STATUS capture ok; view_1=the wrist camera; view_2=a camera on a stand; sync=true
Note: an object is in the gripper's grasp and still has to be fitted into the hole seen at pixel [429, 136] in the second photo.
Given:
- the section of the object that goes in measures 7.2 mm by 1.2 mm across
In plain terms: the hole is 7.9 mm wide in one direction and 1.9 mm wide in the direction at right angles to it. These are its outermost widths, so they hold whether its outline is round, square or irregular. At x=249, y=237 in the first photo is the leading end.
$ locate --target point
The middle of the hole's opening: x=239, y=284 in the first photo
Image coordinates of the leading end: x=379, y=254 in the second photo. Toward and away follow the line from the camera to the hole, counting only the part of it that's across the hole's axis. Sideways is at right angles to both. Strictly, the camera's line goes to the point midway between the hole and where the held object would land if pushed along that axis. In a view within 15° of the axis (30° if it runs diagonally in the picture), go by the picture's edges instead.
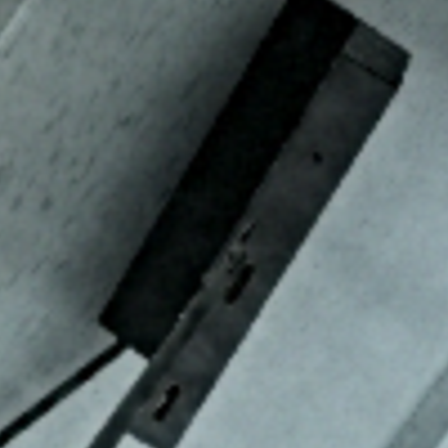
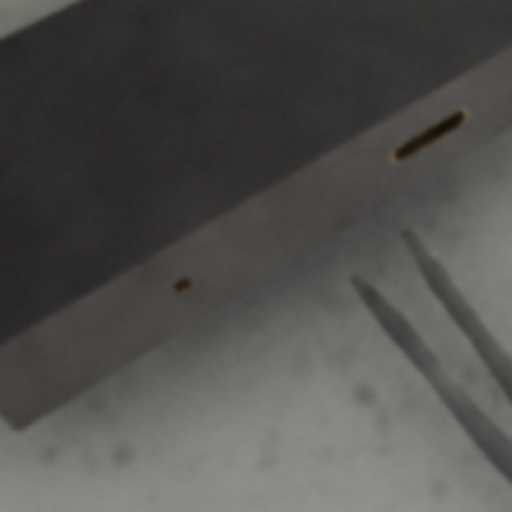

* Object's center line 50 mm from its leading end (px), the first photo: x=188, y=325
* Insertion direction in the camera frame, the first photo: [0.15, -0.31, 0.94]
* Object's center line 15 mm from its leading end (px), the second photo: x=473, y=374
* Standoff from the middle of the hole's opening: 6.5 mm
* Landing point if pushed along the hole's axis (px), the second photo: x=344, y=208
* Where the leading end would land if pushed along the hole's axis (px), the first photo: x=255, y=227

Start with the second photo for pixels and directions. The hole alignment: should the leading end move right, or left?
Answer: Right

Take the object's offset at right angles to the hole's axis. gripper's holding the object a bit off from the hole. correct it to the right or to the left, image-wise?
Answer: to the right

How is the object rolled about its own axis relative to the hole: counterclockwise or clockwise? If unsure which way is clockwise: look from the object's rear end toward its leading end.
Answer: Counterclockwise

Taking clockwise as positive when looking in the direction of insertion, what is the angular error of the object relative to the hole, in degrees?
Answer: -17°

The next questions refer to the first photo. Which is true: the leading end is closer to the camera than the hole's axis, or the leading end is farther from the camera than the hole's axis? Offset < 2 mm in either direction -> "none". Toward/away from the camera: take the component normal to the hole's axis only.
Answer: Closer

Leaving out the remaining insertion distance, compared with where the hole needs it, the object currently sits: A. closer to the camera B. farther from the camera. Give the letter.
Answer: A
